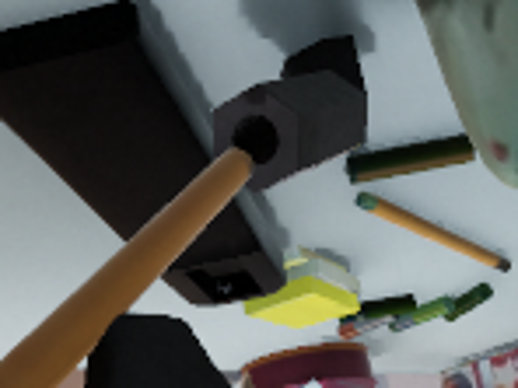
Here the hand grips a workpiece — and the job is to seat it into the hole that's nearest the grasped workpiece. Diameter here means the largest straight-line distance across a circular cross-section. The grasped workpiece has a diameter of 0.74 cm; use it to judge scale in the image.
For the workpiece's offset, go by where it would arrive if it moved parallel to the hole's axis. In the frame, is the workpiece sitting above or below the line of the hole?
Below

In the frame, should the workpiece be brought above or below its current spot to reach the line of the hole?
Above

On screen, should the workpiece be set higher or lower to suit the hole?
higher

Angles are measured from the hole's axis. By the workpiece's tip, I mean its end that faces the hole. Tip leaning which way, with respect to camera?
Away from the camera.

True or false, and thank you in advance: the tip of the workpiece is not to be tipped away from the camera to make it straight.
True

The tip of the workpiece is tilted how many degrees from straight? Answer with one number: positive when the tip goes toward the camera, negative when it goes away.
-5.1°

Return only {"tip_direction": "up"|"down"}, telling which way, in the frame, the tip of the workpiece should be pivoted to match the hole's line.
{"tip_direction": "down"}
